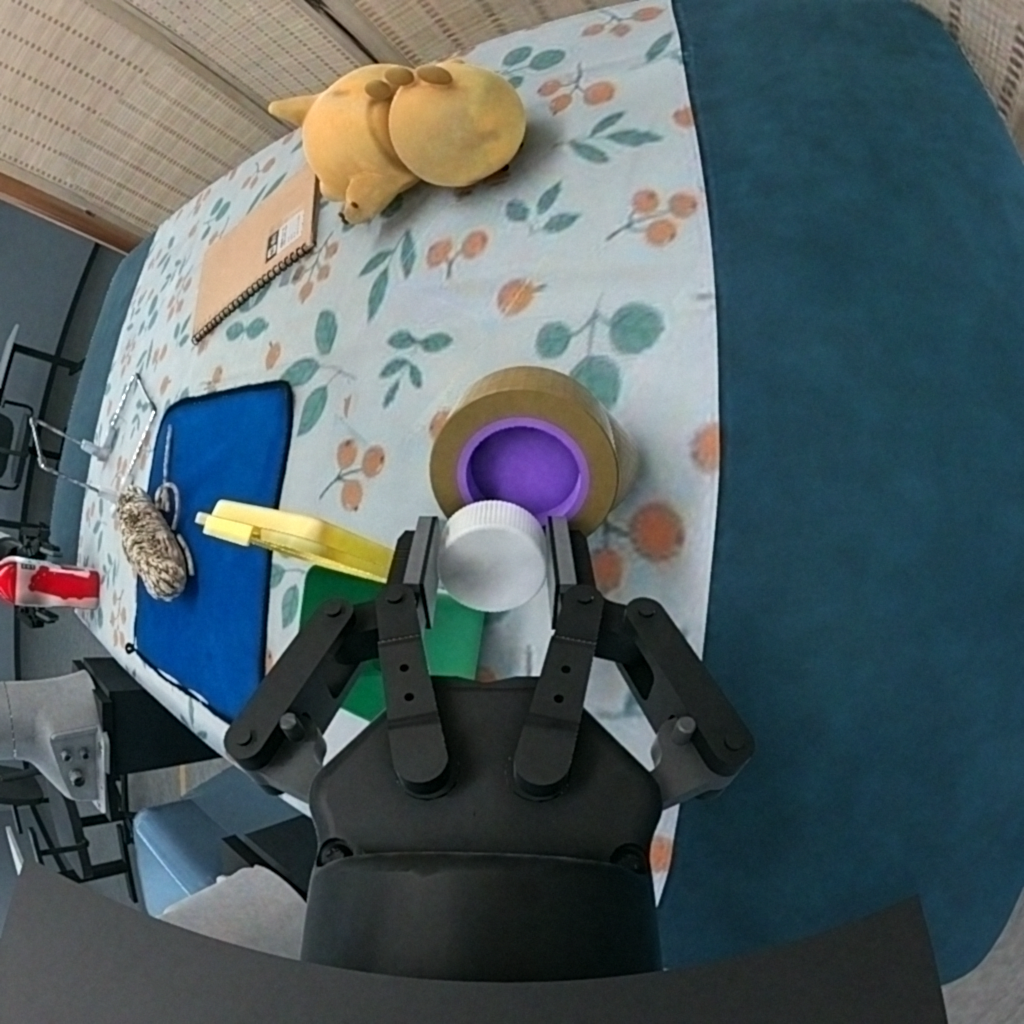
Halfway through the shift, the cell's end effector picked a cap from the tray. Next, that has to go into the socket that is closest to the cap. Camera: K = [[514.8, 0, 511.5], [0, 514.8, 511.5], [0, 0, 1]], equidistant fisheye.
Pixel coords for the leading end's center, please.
x=493, y=545
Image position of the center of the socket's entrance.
x=522, y=479
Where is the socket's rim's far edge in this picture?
x=512, y=527
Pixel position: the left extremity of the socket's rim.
x=466, y=468
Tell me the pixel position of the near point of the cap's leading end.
x=502, y=500
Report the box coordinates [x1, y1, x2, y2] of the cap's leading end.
[440, 500, 546, 586]
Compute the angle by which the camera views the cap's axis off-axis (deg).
36°
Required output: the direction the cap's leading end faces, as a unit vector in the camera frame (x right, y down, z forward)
[0.00, -0.53, 0.85]
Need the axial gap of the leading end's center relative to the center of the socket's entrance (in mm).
2.5 mm
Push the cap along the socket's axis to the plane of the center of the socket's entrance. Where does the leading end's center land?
x=494, y=542
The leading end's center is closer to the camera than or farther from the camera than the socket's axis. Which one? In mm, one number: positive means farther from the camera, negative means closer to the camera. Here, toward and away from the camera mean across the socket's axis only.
+29.4
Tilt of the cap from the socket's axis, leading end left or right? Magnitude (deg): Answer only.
left, 6°
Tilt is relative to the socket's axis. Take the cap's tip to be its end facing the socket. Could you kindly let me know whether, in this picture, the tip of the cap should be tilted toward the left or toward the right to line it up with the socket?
The tip should be tilted toward the right.
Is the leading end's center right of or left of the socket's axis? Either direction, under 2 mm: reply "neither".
left
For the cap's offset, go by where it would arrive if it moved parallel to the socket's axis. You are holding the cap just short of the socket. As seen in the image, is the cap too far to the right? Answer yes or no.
No
